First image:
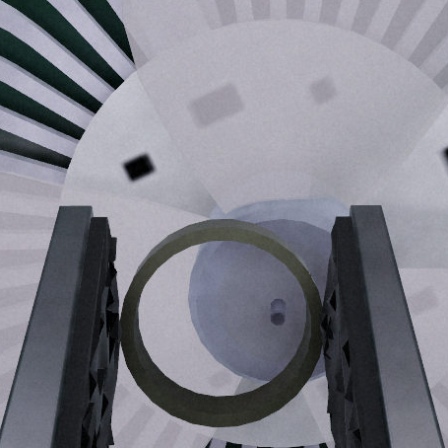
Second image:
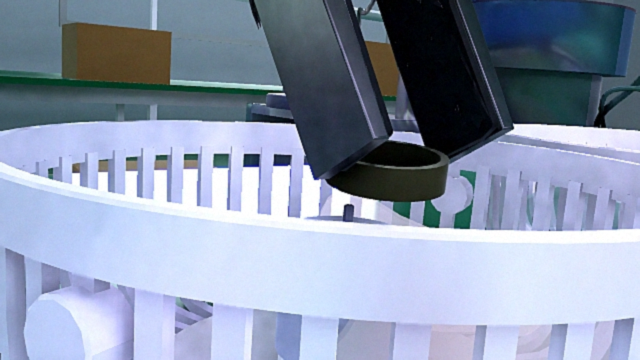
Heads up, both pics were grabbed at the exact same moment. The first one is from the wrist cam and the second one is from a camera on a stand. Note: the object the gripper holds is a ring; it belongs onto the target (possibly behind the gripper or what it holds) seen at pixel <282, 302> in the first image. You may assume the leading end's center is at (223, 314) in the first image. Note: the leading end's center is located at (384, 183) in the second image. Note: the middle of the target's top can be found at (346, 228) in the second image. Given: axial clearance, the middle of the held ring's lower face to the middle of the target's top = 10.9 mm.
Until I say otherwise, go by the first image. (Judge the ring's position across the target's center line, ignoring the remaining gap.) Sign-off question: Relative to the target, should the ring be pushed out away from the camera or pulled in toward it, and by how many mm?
Out away from the camera, 1.3 mm
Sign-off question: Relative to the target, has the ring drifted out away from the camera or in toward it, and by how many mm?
In toward the camera, 1.3 mm
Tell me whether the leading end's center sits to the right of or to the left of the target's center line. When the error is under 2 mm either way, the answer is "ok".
Left
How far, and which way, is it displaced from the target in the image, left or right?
8.9 mm left
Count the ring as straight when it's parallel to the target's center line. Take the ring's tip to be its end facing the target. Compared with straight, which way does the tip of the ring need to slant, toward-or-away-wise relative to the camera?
Toward the camera
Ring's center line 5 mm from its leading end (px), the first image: (223, 323)
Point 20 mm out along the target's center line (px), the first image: (282, 352)
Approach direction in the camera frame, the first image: [-0.01, -0.20, 0.98]
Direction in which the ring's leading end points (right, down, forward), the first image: [-0.08, -0.09, 0.99]
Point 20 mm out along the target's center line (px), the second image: (353, 144)
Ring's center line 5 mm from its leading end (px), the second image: (387, 162)
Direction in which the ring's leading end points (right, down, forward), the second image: [-0.08, 0.96, 0.28]
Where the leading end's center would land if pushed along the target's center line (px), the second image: (381, 227)
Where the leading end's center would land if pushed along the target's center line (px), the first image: (227, 289)
